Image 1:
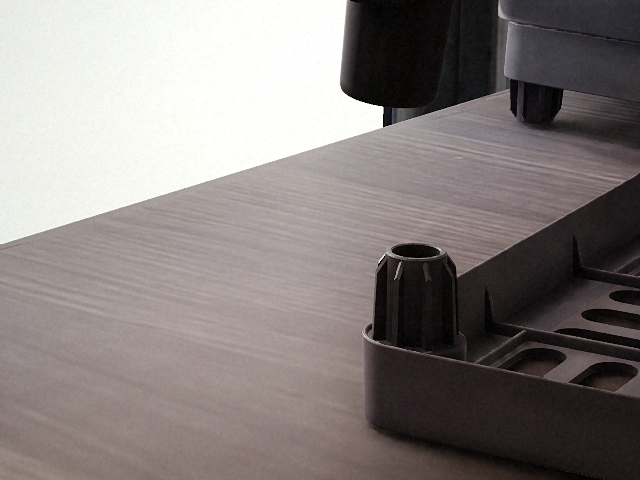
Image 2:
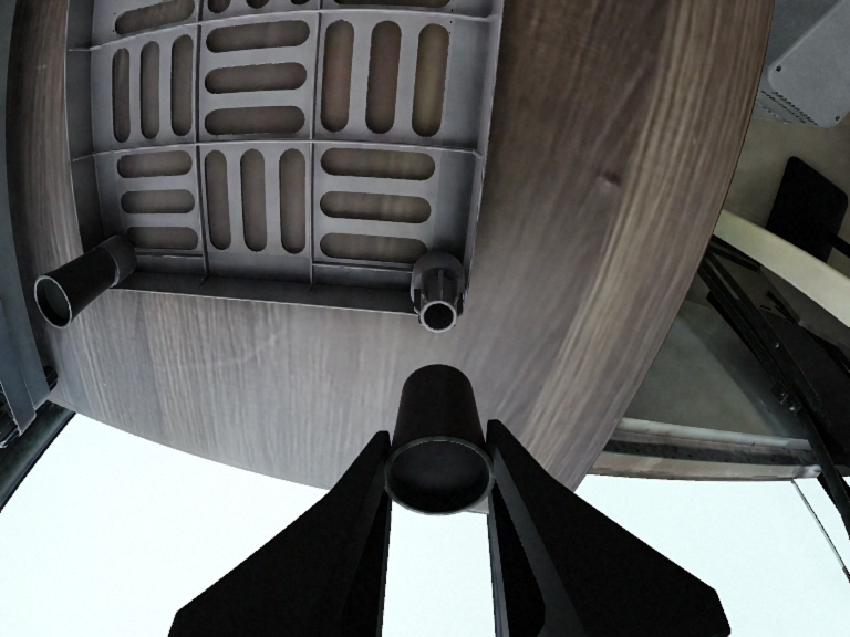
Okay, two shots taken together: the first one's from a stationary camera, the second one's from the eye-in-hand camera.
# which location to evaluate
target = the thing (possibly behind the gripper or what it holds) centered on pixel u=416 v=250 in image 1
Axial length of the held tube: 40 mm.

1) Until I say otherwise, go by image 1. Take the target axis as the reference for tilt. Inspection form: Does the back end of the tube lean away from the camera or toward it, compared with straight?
The back end leans 2.6° toward the camera.
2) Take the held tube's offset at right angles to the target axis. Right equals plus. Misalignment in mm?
-8 mm
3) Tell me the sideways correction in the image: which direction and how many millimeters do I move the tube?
Right, 8 mm
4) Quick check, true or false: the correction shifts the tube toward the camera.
True
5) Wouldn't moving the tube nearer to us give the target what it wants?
Yes
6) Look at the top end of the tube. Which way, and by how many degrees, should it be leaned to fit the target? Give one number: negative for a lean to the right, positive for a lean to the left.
+5.7°
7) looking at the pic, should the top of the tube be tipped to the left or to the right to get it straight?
left
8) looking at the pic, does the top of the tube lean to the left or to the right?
right
